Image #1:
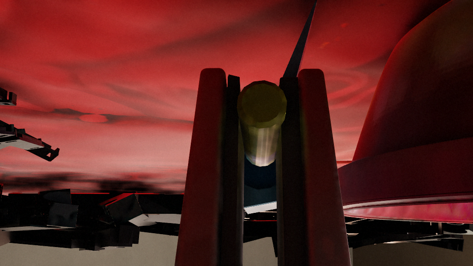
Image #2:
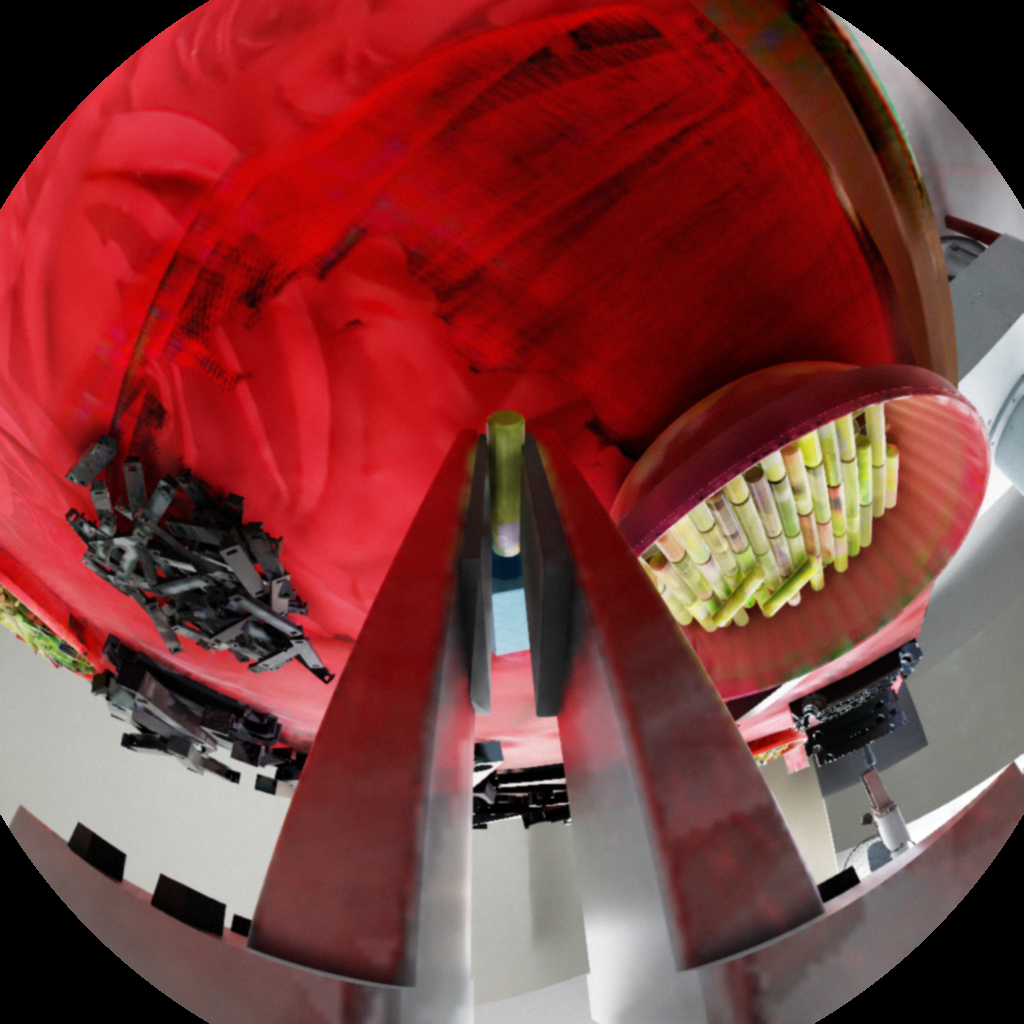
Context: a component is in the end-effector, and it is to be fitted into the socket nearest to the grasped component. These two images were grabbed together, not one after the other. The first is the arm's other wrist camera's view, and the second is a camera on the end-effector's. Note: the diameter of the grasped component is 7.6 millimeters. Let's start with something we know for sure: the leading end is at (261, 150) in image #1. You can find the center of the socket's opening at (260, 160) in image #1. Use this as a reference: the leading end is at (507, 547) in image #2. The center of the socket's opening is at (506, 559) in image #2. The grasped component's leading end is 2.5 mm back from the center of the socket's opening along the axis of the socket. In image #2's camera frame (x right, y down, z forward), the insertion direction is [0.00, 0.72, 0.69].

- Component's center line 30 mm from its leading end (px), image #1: (261, 114)
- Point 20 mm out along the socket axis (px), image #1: (260, 144)
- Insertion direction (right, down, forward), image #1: [0.05, 0.20, 0.98]
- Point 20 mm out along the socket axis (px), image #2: (505, 501)
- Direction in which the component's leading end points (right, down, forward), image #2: [0.00, 0.74, 0.68]
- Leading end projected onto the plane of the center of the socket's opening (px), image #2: (507, 554)
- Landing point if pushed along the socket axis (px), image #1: (261, 151)
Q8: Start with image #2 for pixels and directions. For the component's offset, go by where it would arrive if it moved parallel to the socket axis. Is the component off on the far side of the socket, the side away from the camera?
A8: Yes
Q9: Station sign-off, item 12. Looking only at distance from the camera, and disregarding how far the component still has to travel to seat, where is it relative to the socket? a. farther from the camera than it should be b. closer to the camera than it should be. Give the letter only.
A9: a
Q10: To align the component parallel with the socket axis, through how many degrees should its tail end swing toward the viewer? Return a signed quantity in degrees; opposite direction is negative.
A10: 1
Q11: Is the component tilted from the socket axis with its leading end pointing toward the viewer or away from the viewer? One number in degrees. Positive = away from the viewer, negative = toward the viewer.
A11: -1
